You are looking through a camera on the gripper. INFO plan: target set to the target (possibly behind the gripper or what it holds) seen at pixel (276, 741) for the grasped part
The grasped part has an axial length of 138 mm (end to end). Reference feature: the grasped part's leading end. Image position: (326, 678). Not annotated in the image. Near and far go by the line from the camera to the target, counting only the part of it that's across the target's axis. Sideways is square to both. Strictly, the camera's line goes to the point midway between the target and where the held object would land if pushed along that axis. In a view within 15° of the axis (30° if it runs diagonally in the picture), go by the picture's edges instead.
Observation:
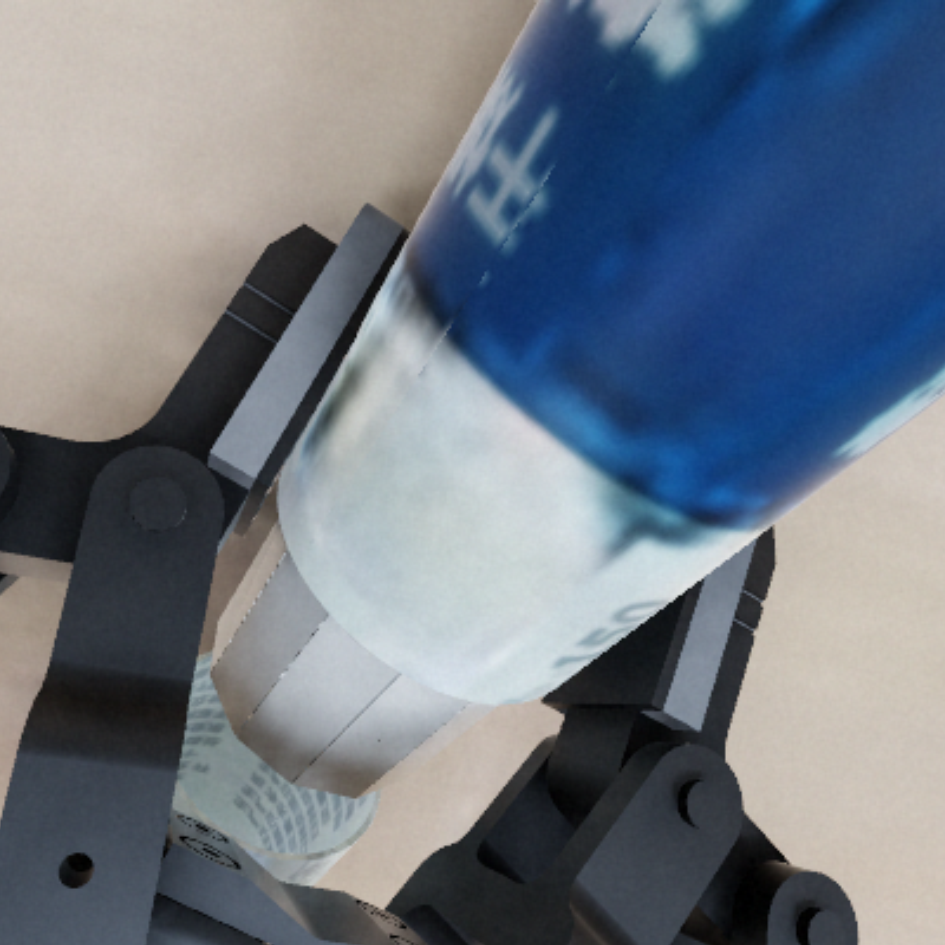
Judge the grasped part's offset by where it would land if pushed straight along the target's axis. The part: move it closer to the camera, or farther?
Farther
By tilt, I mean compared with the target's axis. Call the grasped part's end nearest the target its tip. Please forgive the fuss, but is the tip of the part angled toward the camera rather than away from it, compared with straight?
No
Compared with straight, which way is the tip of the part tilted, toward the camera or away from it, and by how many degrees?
Away from the camera, 9.0°
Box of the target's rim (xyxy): [163, 651, 377, 853]
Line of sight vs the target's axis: 43.1 degrees
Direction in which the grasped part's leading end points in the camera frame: [-0.44, 0.61, 0.66]
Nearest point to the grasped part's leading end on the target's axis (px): (331, 666)
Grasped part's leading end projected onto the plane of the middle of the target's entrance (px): (271, 753)
